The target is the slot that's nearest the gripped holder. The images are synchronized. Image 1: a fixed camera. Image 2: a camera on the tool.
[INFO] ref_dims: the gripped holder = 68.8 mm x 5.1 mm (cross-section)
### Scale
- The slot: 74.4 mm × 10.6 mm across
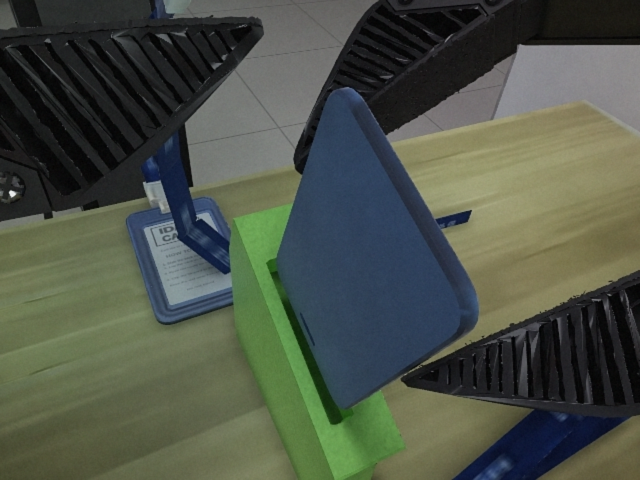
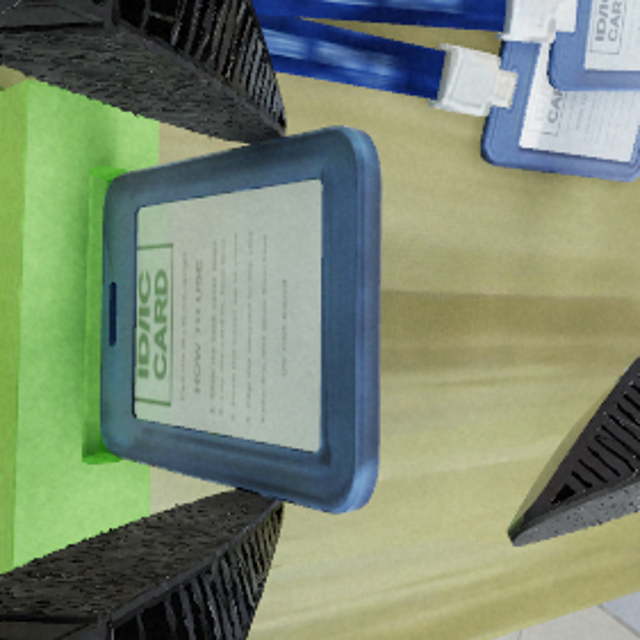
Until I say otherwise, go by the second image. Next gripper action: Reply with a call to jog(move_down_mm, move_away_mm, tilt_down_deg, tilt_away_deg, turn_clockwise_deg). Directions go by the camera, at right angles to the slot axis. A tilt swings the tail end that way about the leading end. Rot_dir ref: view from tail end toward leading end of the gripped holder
jog(-0.1, 0.2, -1, 1, 1)
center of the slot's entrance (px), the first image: (307, 334)
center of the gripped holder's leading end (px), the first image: (309, 332)
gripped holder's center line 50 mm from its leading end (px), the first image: (338, 286)
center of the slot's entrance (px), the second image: (108, 314)
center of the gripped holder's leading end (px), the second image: (110, 314)
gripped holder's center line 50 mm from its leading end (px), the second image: (205, 316)
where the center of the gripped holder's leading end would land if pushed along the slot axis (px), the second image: (107, 314)
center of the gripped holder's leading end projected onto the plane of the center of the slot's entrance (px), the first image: (308, 334)
